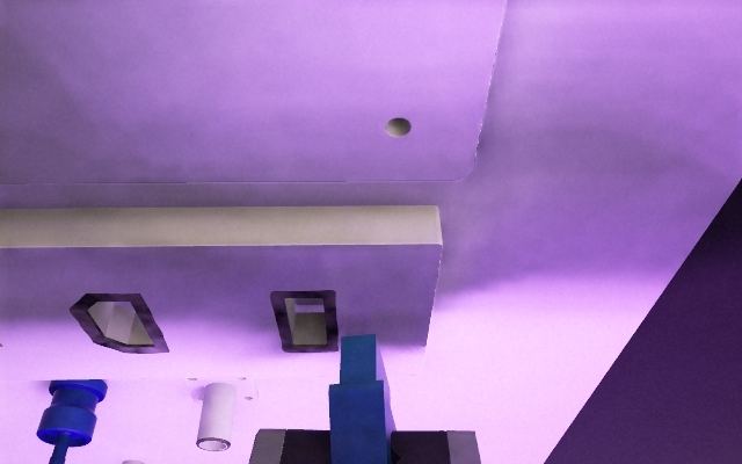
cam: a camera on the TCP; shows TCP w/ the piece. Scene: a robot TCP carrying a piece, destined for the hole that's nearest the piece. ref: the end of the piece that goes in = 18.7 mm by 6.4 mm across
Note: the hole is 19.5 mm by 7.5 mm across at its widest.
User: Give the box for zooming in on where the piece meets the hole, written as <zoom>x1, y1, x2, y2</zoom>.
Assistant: <zoom>270, 174, 560, 464</zoom>
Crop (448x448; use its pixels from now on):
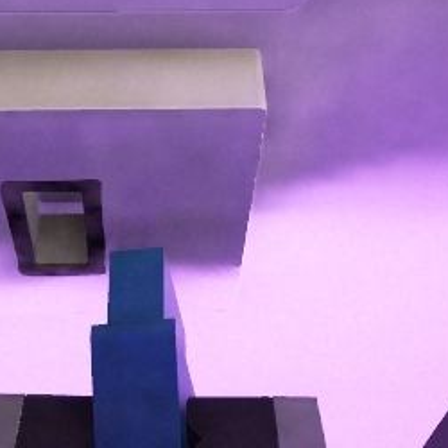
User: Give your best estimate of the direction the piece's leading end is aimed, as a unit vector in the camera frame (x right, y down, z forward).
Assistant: [0.00, -0.69, 0.73]
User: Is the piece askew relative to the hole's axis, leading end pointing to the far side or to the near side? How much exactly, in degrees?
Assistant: Far side, 8 degrees
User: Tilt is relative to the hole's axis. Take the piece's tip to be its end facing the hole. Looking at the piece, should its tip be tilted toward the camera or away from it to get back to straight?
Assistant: toward
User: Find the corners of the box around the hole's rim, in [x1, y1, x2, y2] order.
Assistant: [20, 191, 89, 268]
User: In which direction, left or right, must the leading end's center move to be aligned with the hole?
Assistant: Left
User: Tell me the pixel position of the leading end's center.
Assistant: (149, 294)
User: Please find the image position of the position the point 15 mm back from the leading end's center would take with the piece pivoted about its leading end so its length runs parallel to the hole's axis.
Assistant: (151, 415)
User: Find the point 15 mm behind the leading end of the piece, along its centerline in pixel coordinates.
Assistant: (148, 407)
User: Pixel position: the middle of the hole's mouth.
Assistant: (57, 232)
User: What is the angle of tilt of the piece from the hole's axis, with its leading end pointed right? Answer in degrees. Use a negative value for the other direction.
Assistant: +2
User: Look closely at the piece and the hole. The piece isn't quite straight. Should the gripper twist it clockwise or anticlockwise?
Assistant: clockwise
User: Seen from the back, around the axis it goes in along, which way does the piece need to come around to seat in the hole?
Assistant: Clockwise
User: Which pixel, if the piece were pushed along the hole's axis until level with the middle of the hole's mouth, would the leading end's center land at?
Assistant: (148, 231)
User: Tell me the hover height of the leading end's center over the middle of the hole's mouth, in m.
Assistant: 0.0089 m
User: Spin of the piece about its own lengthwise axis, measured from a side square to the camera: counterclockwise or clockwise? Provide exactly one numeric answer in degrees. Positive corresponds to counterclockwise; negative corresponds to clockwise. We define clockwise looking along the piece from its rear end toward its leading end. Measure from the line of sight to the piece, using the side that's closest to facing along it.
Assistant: +10
